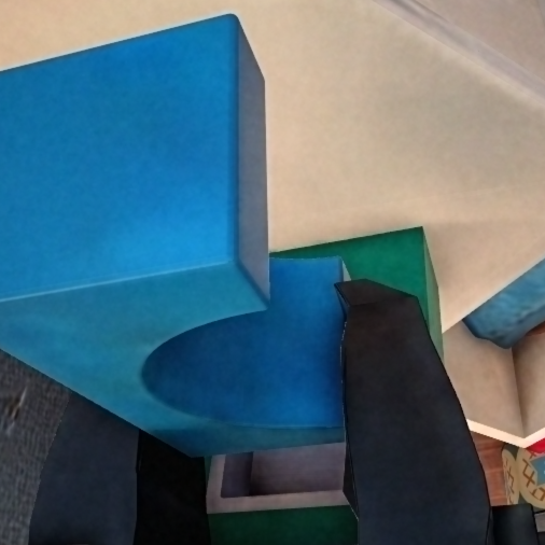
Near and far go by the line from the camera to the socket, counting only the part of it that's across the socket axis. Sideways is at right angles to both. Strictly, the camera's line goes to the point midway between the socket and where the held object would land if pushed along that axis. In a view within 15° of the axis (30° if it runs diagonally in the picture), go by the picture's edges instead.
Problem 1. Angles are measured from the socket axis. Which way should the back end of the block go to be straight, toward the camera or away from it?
Away from the camera, by 13°.
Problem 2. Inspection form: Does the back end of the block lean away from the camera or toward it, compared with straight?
The back end leans 13° toward the camera.
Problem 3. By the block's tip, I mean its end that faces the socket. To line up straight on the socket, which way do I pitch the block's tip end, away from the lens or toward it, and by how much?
Toward the lens, 13°
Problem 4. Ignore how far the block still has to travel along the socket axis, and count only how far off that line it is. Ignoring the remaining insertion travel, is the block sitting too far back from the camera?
No.
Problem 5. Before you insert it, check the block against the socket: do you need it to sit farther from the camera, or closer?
Farther
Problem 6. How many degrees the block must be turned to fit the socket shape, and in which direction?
2° clockwise
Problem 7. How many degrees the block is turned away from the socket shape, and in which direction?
2° counterclockwise
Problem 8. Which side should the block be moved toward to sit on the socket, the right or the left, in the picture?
left
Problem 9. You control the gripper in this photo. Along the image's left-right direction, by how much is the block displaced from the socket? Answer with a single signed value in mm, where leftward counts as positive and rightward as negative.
-1.2 mm
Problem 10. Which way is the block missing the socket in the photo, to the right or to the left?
It's missing it to the right.
